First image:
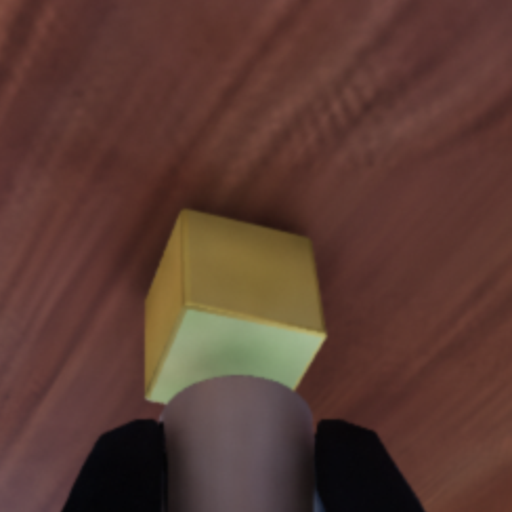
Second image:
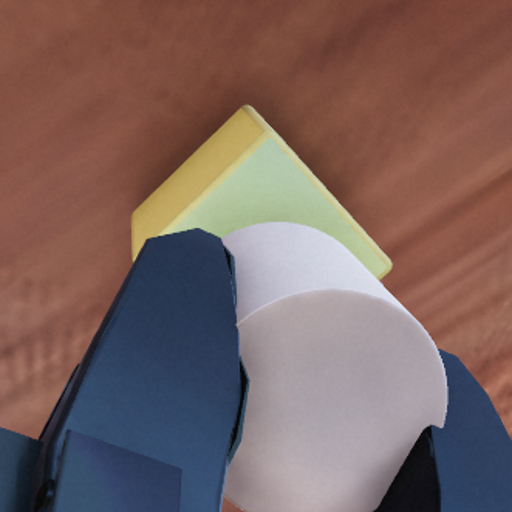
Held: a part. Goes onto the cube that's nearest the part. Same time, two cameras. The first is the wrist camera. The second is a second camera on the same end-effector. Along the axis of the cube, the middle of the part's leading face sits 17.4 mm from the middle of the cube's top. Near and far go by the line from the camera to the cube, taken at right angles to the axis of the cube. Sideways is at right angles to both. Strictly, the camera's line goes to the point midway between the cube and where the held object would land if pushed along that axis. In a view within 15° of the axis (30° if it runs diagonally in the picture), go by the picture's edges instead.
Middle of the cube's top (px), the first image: [233, 369]
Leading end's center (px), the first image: [235, 424]
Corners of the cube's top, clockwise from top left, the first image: [183, 303], [330, 334], [276, 425], [142, 402]
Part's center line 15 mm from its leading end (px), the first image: [237, 490]
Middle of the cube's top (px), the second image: [265, 265]
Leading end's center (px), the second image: [272, 324]
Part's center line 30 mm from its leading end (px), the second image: [322, 414]
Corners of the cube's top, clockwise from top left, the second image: [127, 262], [270, 124], [398, 267], [260, 391]
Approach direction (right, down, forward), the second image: [-0.12, -0.38, 0.92]
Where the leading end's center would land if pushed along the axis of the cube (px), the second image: [256, 287]
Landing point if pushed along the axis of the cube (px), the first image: [231, 356]
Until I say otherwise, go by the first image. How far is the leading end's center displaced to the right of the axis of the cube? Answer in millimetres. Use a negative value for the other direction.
0
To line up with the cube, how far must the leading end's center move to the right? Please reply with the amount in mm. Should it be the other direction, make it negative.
0
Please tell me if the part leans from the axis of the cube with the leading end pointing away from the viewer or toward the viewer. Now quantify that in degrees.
Toward, 1°
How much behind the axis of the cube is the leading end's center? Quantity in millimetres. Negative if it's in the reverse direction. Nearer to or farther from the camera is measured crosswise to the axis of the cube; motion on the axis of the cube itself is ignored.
-4
